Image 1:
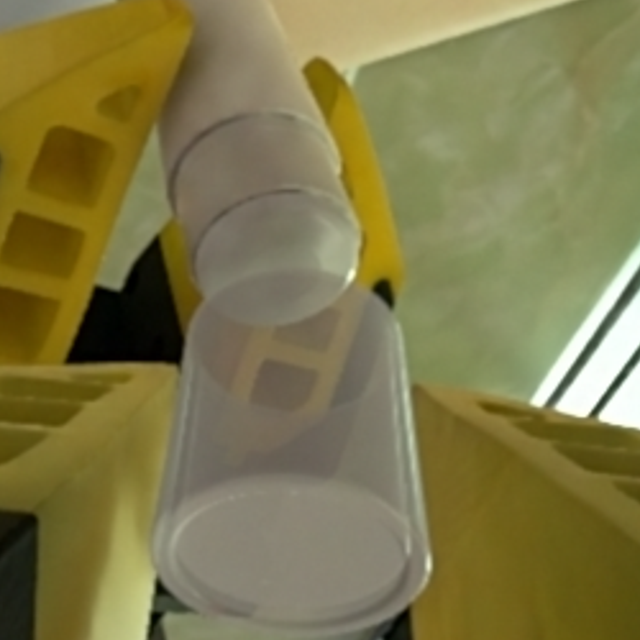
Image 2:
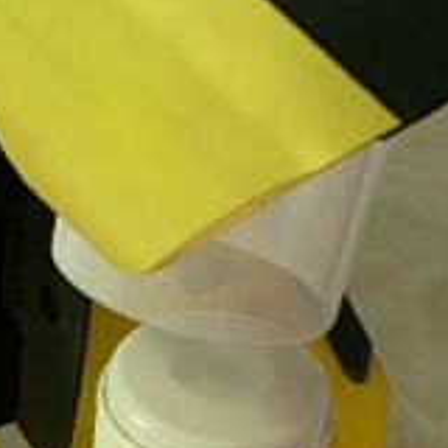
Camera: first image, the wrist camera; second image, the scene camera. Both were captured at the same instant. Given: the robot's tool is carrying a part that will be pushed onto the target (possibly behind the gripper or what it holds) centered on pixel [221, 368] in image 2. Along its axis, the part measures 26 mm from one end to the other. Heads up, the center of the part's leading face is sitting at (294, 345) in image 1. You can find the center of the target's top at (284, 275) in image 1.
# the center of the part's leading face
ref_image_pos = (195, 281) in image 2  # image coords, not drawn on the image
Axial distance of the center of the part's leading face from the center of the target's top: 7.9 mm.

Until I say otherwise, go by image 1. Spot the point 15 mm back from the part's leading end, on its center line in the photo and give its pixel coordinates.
(291, 457)
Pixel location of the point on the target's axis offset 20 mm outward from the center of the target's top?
(328, 412)
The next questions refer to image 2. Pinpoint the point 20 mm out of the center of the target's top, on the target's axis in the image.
(248, 173)
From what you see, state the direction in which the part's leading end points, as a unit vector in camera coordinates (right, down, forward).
[-0.25, 0.81, 0.52]
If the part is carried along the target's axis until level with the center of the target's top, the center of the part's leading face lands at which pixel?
(187, 352)
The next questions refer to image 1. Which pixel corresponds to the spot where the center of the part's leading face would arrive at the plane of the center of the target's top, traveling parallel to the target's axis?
(279, 296)
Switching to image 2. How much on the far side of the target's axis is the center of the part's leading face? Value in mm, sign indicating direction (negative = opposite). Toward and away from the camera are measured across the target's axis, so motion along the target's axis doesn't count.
1.7
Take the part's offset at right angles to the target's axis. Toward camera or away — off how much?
1.7 mm away from the camera.
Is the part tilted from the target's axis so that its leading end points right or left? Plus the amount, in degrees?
6.9° left
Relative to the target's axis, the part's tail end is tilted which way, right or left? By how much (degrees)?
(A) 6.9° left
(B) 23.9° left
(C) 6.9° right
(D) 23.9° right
C
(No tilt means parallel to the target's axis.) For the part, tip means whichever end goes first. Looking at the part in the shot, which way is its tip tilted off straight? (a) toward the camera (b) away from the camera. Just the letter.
a
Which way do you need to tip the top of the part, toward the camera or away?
toward
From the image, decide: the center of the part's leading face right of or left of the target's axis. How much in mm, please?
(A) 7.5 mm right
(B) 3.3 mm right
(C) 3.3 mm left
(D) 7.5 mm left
C
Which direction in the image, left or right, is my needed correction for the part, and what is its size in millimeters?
Right, 3.3 mm
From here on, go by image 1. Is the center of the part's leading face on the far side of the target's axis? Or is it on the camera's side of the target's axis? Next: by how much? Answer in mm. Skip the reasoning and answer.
3.4 mm to the far side
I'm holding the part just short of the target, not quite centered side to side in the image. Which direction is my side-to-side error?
Leftward.
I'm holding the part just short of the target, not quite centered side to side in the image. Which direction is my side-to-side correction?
Rightward.
